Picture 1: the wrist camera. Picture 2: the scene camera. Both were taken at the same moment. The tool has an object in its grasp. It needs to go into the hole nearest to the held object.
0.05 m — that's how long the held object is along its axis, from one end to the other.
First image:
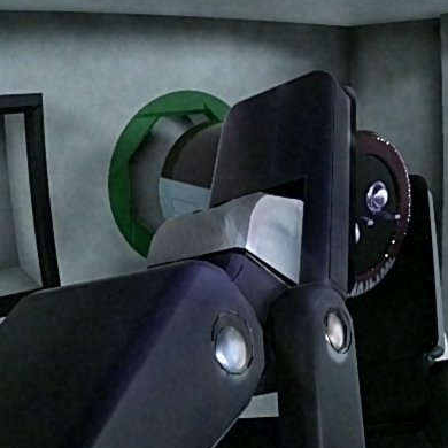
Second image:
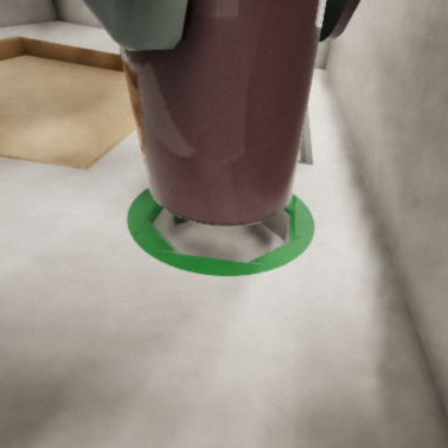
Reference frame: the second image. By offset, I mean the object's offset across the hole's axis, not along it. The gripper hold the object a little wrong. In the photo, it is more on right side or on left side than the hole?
Left side
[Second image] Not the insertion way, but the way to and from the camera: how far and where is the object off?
1.7 mm too close to the camera
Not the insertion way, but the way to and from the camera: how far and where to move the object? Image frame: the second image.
1.7 mm farther from the camera
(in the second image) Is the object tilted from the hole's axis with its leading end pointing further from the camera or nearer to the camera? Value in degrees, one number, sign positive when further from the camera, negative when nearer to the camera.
0
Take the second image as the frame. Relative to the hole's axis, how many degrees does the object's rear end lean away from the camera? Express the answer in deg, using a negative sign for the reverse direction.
0
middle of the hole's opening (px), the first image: (189, 180)
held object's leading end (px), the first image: (211, 184)
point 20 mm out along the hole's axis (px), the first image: (239, 190)
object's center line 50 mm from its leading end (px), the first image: (382, 219)
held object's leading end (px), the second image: (223, 190)
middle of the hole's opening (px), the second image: (226, 212)
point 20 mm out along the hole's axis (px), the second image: (227, 124)
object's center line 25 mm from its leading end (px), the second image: (222, 46)
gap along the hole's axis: 6.9 mm
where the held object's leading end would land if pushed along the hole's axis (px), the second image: (223, 216)
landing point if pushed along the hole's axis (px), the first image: (195, 180)
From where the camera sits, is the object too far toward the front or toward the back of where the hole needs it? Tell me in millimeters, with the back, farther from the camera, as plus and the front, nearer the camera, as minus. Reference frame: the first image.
+1.8 mm
